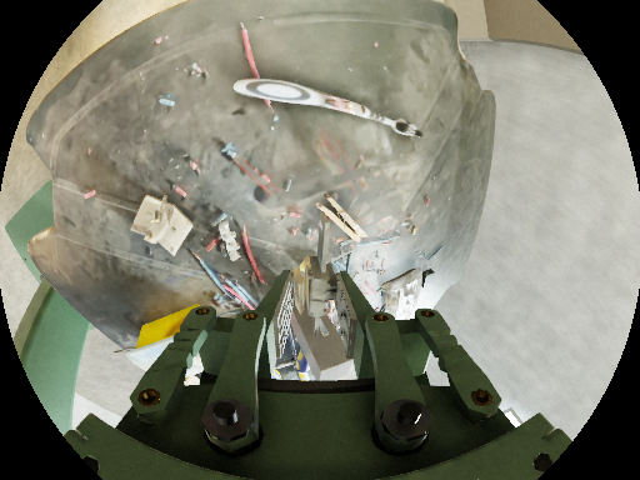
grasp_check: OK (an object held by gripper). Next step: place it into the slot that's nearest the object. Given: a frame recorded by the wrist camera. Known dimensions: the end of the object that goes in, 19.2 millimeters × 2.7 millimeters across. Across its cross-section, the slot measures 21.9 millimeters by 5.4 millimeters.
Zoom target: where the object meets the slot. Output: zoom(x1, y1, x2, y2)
zoom(260, 240, 410, 390)
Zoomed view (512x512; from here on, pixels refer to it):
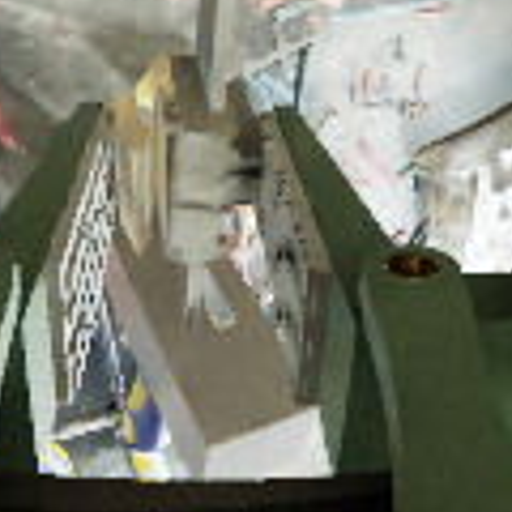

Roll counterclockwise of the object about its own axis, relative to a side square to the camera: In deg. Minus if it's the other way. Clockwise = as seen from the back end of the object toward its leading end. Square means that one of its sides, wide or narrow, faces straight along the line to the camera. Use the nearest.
+11.5

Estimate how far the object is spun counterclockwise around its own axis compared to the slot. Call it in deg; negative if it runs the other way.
-13.9

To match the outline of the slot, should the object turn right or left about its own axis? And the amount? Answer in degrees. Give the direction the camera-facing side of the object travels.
right, 13.9°

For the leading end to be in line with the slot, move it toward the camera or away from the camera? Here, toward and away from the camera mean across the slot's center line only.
away

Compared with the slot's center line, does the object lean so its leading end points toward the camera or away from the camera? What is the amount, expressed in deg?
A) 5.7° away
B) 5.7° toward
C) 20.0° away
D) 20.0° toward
B

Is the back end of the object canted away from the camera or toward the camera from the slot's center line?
away

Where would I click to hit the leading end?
(186, 297)

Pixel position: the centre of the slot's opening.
(208, 292)

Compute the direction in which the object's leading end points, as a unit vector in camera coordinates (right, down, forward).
[-0.06, 0.89, 0.45]

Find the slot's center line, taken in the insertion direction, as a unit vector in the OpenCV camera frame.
[-0.06, 0.84, 0.54]

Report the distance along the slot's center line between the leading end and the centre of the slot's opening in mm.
23 mm

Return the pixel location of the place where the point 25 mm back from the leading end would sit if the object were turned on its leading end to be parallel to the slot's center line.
(191, 235)

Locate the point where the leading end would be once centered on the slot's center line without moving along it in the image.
(214, 243)

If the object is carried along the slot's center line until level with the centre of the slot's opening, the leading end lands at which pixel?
(182, 344)
